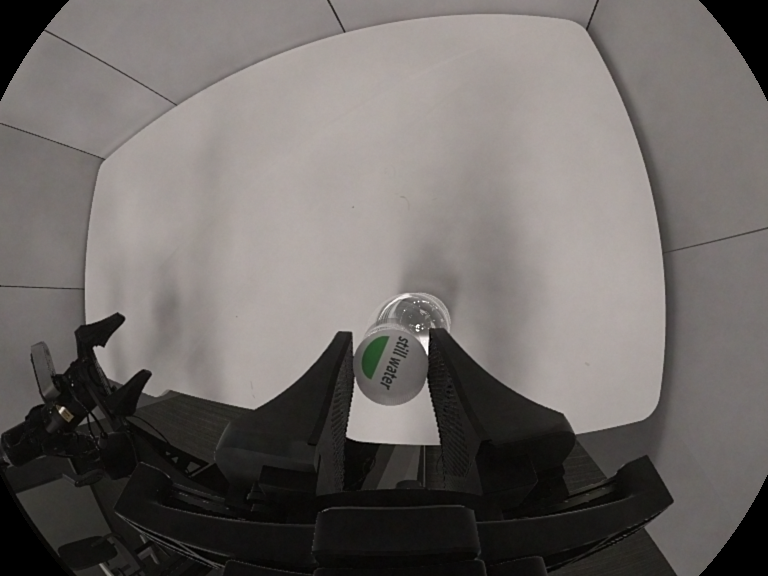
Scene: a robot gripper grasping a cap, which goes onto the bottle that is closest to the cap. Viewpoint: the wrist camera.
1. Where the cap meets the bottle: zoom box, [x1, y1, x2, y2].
[350, 290, 490, 430]
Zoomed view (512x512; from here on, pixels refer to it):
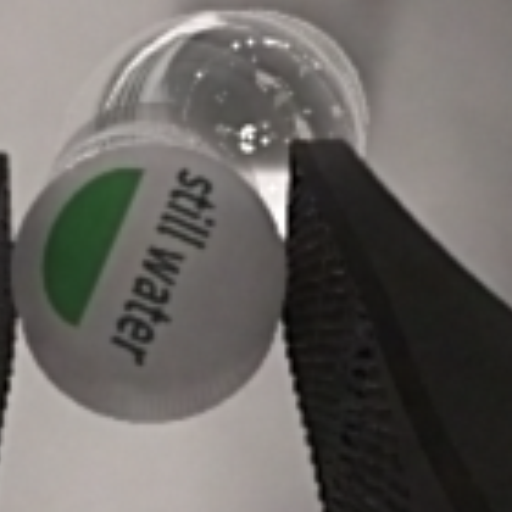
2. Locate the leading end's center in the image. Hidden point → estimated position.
(149, 298)
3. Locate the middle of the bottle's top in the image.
(123, 236)
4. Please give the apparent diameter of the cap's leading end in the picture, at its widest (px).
261 px
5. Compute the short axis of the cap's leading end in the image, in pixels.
239 px
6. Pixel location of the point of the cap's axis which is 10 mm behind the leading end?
(148, 267)
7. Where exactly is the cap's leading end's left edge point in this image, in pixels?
(21, 283)
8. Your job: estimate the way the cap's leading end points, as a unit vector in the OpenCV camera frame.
[0.04, 0.60, 0.80]
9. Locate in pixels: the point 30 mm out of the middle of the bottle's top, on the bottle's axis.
(57, 291)
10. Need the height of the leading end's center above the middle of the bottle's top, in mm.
11.1 mm
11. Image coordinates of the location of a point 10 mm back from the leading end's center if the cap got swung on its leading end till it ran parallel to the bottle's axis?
(131, 320)
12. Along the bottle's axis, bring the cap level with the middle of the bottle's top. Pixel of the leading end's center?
(167, 277)
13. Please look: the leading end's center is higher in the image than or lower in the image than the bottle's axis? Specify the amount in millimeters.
Lower, 5.3 mm
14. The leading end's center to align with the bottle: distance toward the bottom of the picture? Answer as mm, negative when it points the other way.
-5.3
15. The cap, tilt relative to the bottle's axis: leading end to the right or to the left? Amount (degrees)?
Left, 9°
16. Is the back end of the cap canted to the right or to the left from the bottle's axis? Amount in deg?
Right, 9°
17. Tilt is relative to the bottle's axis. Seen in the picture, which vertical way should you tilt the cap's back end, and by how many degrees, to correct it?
Down, 36°
